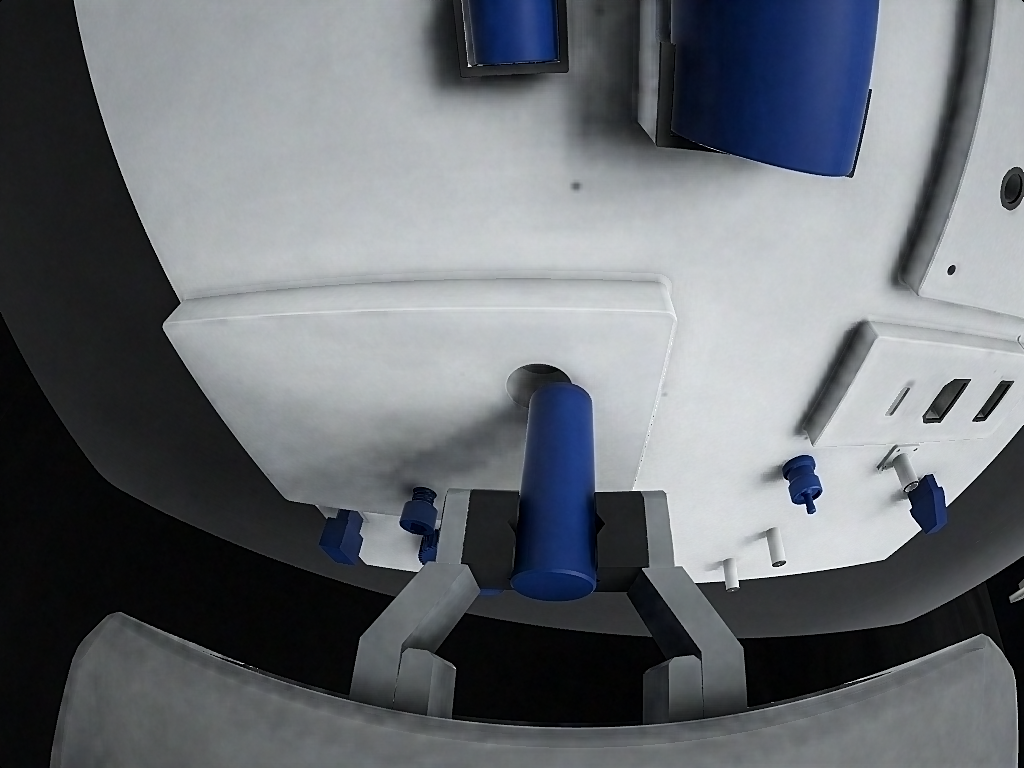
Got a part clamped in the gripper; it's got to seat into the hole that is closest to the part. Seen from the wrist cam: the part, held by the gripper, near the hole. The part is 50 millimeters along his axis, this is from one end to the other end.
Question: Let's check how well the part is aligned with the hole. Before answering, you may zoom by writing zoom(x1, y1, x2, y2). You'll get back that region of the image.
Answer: zoom(390, 270, 740, 620)
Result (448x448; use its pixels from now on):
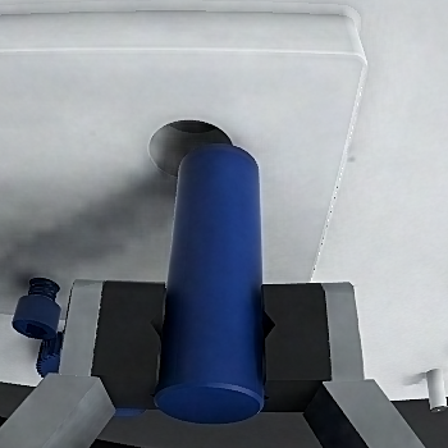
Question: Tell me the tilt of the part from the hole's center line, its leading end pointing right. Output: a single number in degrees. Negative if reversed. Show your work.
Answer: Leading end at [218, 171]
30 mm back along its center line: [214, 297]
If it were straight, that would be at [214, 303]
The difference has a component of 0.4 px left
At about 5.94 px/mm, that's 0.4 / 5.94 = 0.1 mm
Its back end leans asin(0.1 / 30) = 0° that way
=> 0
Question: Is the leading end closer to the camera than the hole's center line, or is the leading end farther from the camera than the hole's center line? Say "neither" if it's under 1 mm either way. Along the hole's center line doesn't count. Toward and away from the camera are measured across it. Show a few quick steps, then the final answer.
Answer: Leading end at [218, 171], hole at [190, 151]
Gap along the axis ≈ 1.8 mm
Pushed straight in, it lands at [219, 165]
Its miss has a component of 12.3 px farther from the camera
Scale that way ≈ 3.39 px/mm
Offset = 12.3 / 3.39 = 3.6 mm
=> Farther
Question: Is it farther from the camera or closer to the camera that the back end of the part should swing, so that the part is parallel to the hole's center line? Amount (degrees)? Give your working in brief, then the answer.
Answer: If it were straight, the part would be seen about 48° from end-on
It's seen about 44° from end-on
Its back end leans 48 - 44 = 4° closer to the camera, so its leading end points farther from the camera
=> Farther, 4°
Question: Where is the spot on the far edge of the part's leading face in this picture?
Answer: [216, 198]
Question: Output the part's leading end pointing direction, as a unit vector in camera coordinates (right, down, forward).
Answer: [0.10, -0.67, 0.74]
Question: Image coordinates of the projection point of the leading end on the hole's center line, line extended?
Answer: [190, 157]
